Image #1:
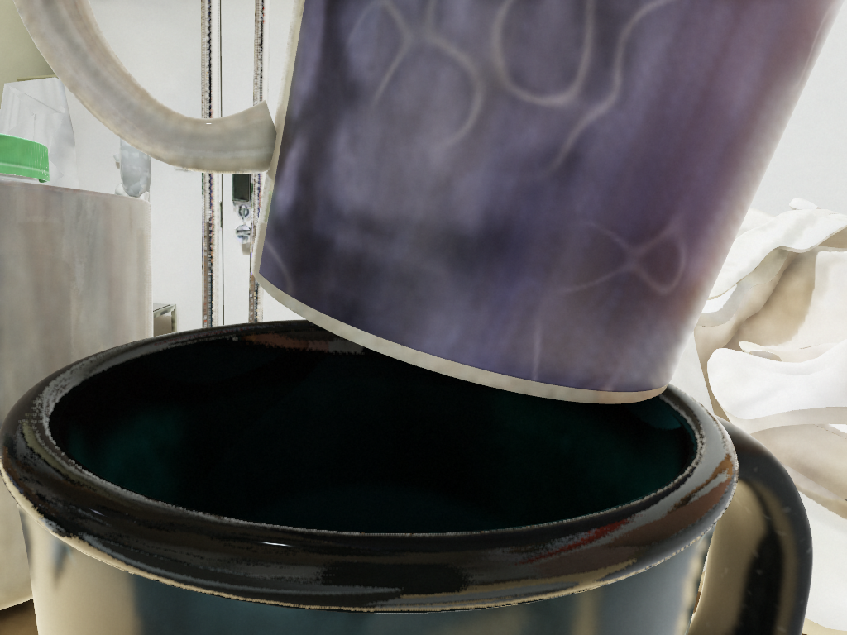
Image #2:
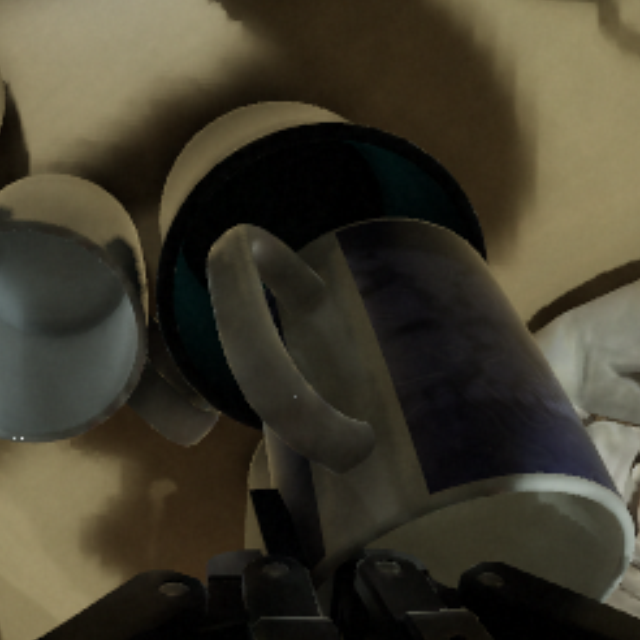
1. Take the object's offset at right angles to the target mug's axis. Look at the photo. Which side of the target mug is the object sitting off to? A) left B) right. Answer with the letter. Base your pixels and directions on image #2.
B

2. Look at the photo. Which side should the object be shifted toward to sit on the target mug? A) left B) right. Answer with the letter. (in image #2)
A

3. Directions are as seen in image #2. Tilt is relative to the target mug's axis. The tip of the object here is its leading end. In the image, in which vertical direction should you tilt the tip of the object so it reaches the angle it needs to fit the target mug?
Down

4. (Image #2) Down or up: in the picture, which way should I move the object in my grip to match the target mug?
up

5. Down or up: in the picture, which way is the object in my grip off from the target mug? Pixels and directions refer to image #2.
down

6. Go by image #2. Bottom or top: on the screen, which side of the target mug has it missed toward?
bottom
